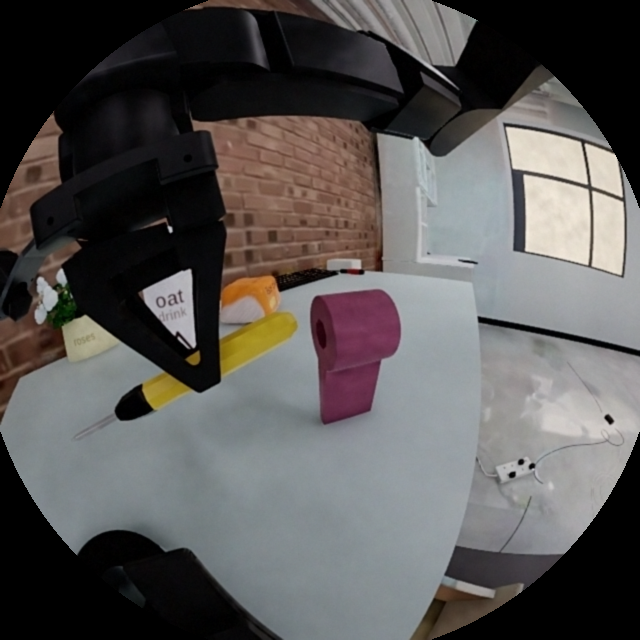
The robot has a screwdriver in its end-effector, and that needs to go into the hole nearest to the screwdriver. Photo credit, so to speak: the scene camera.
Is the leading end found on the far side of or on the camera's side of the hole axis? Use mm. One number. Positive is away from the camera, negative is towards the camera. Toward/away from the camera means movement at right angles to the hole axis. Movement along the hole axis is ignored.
-4.4

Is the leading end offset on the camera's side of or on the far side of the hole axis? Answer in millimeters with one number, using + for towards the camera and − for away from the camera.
4.4

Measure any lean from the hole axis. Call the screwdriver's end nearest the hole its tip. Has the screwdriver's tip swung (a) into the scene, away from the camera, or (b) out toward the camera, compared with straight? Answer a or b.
a

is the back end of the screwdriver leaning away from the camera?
no

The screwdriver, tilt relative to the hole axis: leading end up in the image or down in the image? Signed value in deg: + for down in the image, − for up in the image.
-18

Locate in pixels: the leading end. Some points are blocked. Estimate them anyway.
(292, 320)

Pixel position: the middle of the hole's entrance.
(321, 334)

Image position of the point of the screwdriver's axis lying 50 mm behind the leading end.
(218, 359)

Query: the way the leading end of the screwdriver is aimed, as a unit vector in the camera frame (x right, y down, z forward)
[0.79, -0.43, 0.44]

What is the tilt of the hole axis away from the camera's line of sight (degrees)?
73°

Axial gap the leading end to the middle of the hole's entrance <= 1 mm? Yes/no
No

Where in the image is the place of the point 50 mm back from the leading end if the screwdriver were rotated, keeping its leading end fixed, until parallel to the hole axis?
(210, 332)

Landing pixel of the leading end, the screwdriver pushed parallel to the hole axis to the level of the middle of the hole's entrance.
(320, 316)
